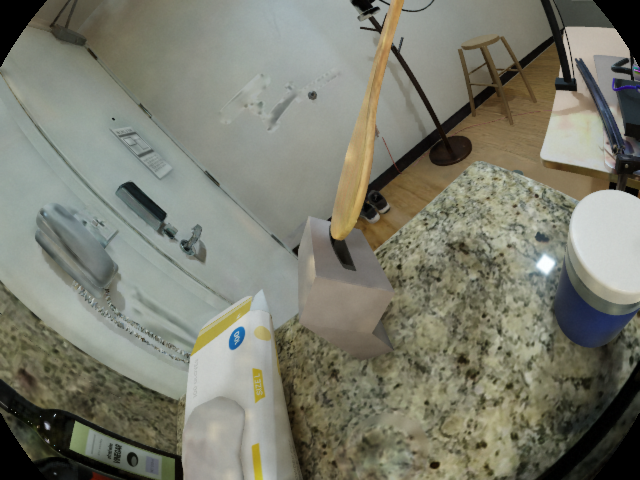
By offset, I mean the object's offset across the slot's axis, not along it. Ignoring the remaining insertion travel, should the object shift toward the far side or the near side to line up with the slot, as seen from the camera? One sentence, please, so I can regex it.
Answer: It should shift toward the far side.
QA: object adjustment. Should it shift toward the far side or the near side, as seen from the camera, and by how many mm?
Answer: Far side, 11.9 mm
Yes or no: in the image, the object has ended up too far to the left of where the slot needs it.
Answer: Yes
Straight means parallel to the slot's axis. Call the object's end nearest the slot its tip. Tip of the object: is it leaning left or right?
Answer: Right.
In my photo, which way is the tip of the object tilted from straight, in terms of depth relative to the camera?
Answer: Toward the camera
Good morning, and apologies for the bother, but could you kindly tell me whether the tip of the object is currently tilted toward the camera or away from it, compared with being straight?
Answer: Toward
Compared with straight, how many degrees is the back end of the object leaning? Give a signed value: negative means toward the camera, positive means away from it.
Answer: +8°
